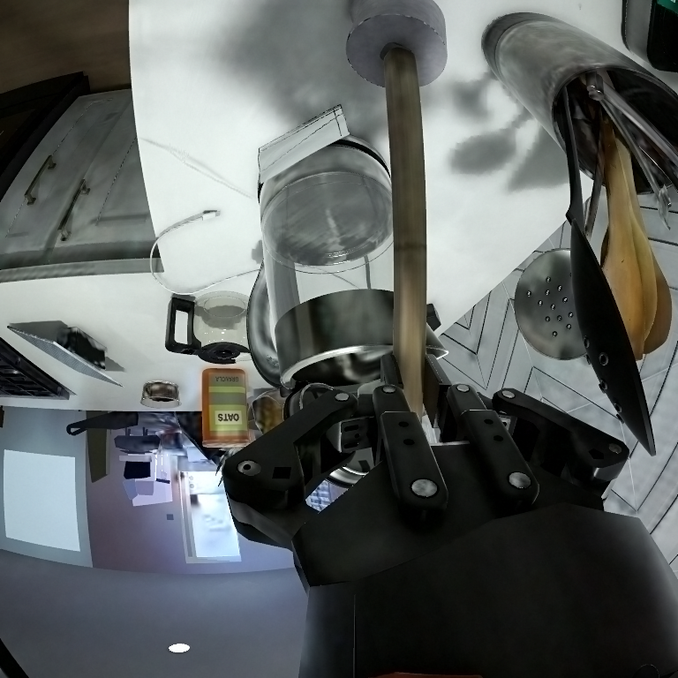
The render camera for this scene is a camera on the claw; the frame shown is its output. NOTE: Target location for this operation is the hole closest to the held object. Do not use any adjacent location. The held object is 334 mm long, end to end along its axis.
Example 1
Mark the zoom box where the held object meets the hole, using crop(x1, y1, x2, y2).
crop(330, 30, 450, 150)
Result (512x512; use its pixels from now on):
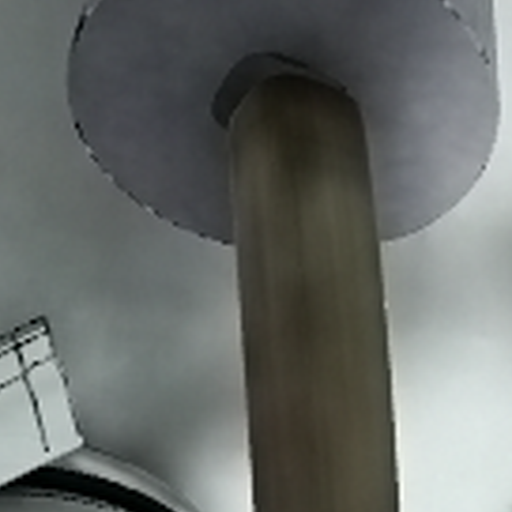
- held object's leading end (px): (294, 106)
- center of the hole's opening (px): (281, 105)
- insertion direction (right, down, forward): [0.17, -0.98, 0.12]
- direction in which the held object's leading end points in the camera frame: [0.03, -1.00, -0.02]
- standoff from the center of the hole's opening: 0.3 cm
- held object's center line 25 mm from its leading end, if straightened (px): (283, 192)
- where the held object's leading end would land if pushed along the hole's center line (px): (295, 96)
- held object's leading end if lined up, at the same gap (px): (279, 116)
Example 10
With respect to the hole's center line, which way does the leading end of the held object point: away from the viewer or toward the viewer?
toward
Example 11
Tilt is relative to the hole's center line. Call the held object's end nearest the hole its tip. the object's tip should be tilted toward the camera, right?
no
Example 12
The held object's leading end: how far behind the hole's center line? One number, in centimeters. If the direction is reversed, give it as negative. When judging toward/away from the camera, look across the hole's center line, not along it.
-0.2
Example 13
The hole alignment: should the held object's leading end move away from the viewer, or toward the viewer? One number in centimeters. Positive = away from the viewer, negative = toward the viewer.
0.2
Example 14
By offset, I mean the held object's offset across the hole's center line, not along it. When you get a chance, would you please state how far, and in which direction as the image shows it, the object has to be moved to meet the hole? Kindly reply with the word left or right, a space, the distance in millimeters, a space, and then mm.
left 2 mm
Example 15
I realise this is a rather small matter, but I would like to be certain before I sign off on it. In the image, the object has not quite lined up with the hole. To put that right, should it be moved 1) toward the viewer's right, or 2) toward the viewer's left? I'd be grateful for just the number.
2
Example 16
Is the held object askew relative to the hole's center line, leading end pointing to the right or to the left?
left
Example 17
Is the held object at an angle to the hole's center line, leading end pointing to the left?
yes
